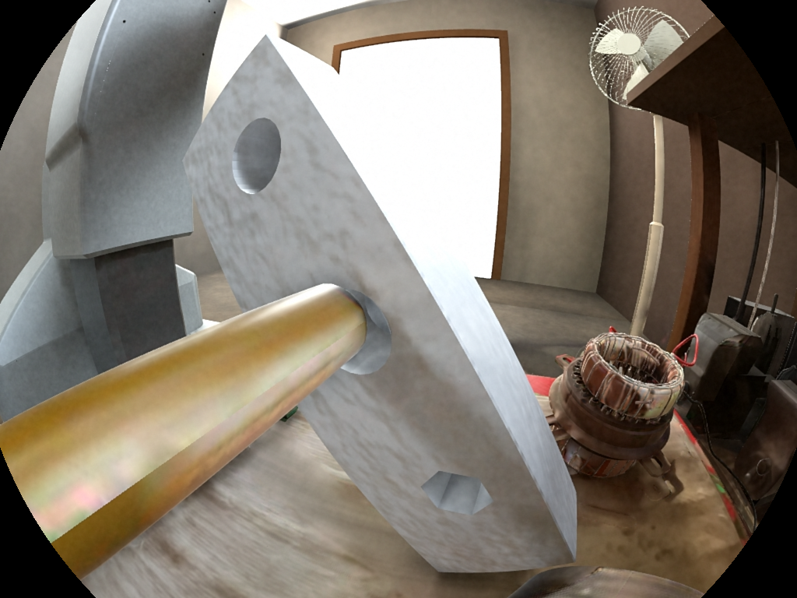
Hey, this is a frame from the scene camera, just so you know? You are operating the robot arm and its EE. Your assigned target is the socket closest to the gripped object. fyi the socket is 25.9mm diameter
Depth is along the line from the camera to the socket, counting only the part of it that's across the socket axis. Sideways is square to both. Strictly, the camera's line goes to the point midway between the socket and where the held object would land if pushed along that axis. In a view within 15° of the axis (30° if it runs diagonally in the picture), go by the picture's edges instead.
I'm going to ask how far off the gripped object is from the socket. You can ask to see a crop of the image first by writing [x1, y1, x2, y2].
[30, 70, 470, 510]
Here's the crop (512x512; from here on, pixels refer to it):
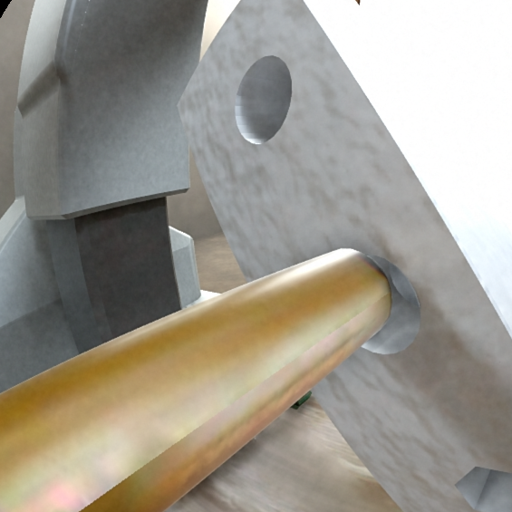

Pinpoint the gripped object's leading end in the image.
[359, 289]

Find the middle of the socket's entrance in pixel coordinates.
[371, 306]

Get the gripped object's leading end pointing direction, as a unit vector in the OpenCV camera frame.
[0.40, -0.27, 0.88]

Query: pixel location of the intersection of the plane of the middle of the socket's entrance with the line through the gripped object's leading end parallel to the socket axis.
[364, 286]

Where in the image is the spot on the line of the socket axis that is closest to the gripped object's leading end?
[366, 309]

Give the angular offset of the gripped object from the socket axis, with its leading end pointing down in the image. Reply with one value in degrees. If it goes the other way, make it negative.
0
